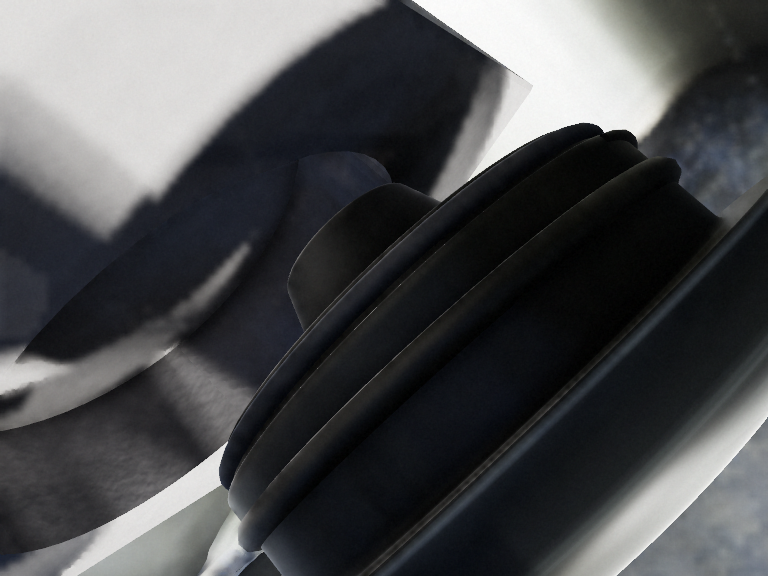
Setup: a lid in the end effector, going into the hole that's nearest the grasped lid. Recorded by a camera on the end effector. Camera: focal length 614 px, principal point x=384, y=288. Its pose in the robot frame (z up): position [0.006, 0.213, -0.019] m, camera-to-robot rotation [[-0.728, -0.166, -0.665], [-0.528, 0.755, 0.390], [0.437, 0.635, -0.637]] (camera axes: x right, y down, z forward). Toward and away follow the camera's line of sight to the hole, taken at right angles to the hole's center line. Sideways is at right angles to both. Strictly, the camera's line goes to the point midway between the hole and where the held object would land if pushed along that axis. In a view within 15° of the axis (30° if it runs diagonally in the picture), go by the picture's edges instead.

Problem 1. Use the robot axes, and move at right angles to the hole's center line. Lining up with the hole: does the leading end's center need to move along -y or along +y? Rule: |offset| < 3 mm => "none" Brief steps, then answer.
Move toward the bottom of the picture ≈ 26.2 mm, along [0.46, 0.86, 0.24]
Move to the far side ≈ 3.9 mm, along [-0.76, 0.52, -0.39]
y: 26.2 × 0.86 + 3.9 × 0.52 = 24.6 mm
=> +y
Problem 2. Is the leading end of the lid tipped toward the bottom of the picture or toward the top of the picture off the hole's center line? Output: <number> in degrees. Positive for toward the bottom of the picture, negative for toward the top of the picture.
-5
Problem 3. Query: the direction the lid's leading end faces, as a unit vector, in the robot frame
[0.44, -0.08, -0.89]
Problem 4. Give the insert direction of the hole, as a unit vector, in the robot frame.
[0.46, 0.00, -0.89]
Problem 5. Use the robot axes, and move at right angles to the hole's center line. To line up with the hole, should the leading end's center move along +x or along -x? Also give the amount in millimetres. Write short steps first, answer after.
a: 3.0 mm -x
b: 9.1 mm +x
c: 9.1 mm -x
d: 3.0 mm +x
Move toward the bottom of the picture ≈ 26.2 mm, along [0.46, 0.86, 0.24]
Move to the far side ≈ 3.9 mm, along [-0.76, 0.52, -0.39]
x: 26.2 × 0.46 + 3.9 × -0.76 = 9.1 mm
=> b
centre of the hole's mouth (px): x=222, y=357
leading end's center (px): x=348, y=241
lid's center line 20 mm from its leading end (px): x=437, y=335
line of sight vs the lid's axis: 70°
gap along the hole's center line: 3.1 mm
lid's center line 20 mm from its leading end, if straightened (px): x=445, y=326
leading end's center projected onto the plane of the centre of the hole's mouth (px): x=333, y=229
